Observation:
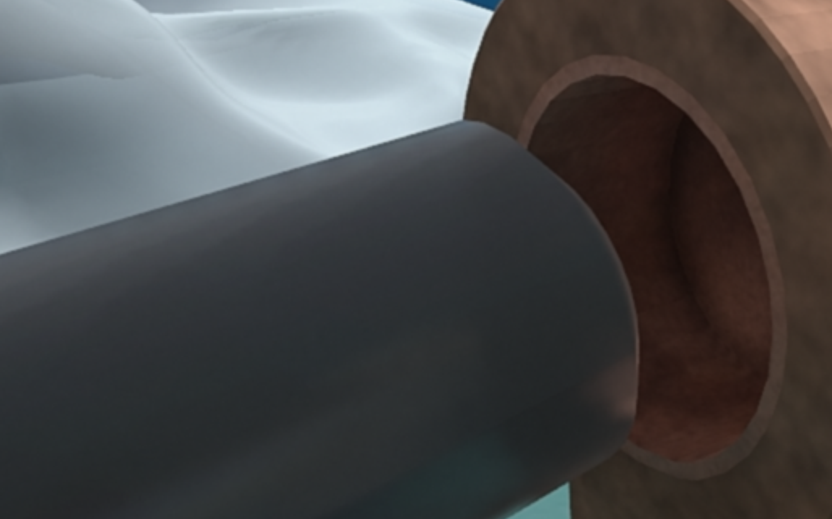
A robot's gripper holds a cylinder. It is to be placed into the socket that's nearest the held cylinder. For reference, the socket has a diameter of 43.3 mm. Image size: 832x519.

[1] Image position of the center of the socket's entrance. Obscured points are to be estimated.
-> (632, 275)

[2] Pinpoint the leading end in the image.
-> (561, 280)

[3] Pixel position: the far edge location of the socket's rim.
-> (534, 303)

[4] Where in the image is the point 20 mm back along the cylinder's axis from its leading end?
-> (388, 355)

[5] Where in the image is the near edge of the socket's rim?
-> (759, 239)

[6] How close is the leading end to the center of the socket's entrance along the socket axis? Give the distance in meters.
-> 0.0072 m

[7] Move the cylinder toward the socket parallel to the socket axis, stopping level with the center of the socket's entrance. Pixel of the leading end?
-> (615, 265)

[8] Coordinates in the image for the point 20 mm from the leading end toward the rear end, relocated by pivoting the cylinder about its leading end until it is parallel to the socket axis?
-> (385, 331)

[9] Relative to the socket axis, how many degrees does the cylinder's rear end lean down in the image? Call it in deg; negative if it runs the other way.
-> +7

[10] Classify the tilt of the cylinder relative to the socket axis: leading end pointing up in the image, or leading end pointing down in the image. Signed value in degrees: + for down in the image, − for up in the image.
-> -7

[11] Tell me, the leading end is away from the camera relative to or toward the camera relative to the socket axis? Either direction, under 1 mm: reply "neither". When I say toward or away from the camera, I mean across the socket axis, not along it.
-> Away

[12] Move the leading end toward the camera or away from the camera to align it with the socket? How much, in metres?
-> 0.0024 m toward

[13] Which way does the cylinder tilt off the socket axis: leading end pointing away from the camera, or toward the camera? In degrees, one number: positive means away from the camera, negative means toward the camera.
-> -4

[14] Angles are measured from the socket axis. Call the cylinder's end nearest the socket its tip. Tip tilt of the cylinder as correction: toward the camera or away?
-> As correction, the tip should be tilted 4° away from the camera.

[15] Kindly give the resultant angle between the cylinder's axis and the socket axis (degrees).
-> 8
